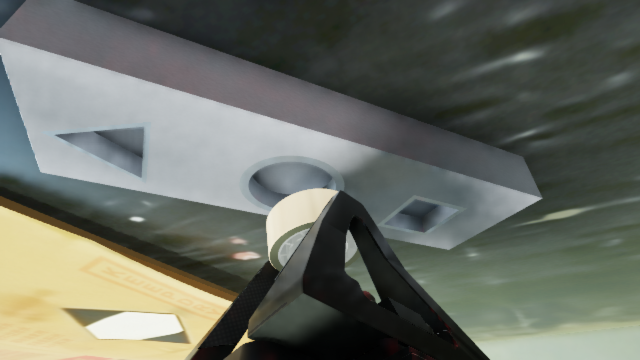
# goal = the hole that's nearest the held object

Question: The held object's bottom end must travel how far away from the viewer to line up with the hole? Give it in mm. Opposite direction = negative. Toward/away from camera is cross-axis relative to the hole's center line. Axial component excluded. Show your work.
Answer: Leading end at (312,220), hole at (292,188)
Gap along the axis ≈ 18.8 mm
Pushed straight in, it lands at (311,186)
Its miss has a component of 2.2 px toward the viewer
Scale that way ≈ 1.13 px/mm
Offset = 2.2 / 1.13 = 1.9 mm
So: 1.9
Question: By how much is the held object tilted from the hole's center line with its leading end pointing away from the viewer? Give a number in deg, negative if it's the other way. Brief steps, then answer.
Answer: Leading end at (312,220)
10 mm back along its center line: (315,237)
If it were straight, that would be at (312,240)
The difference has a component of 1.8 px toward the viewer
At about 0.99 px/mm, that's 1.8 / 0.99 = 1.8 mm
Its rear end leans asin(1.8 / 10) = 10° that way, so its leading end points away from the viewer
So: 10
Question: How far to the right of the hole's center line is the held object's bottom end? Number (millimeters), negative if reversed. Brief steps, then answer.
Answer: Leading end at (312,220), hole at (292,188)
Gap along the axis ≈ 18.8 mm
Pushed straight in, it lands at (311,186)
Its miss has a component of 19.3 px to the right
Scale that way ≈ 2.03 px/mm
Offset = 19.3 / 2.03 = 9.5 mm
So: 9.5
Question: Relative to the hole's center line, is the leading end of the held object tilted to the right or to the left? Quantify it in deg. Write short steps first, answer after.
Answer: Leading end at (312,220)
10 mm back along its center line: (315,237)
If it were straight, that would be at (312,240)
The difference has a component of 3.1 px to the right
At about 2.27 px/mm, that's 3.1 / 2.27 = 1.4 mm
Its rear end leans asin(1.4 / 10) = 8° that way, so its leading end points to the left
So: Left, 8°
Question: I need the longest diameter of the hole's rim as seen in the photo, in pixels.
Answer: 87 px
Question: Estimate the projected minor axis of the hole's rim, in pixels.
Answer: 49 px
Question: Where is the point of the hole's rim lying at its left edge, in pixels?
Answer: (248,188)
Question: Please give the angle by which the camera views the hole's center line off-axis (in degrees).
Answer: 56°
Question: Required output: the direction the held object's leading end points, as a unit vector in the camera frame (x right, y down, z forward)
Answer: [-0.17, -0.69, 0.70]
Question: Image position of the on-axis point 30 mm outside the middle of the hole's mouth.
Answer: (291,244)
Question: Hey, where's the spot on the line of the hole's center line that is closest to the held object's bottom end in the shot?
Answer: (291,222)
